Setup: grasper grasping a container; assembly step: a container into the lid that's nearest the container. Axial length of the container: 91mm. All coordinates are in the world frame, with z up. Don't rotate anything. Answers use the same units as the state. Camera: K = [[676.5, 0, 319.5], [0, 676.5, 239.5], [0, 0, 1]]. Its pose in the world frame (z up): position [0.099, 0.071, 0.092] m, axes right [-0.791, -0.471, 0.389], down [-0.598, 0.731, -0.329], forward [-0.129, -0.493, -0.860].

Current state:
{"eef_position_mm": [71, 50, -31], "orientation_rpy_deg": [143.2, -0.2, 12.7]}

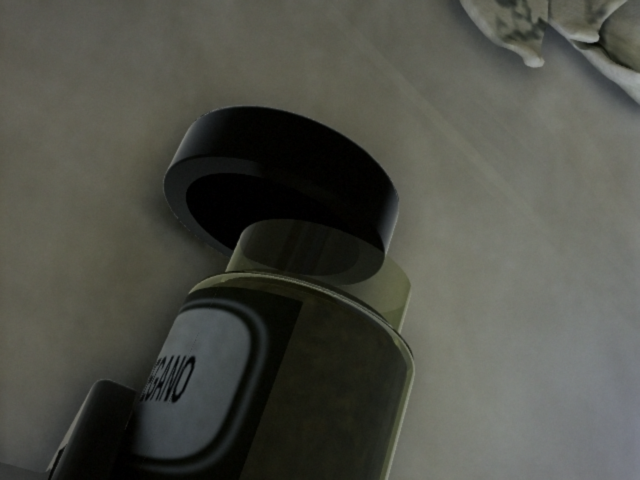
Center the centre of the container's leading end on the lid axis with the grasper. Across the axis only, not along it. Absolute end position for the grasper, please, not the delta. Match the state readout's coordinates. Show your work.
Now at [71, 50, -31]
Move by [12, 3, 0]
x: 71 + 12 = 83
y: 50 + 3 = 53
z: -31 + 0 = -31
Answer: [83, 53, -31]
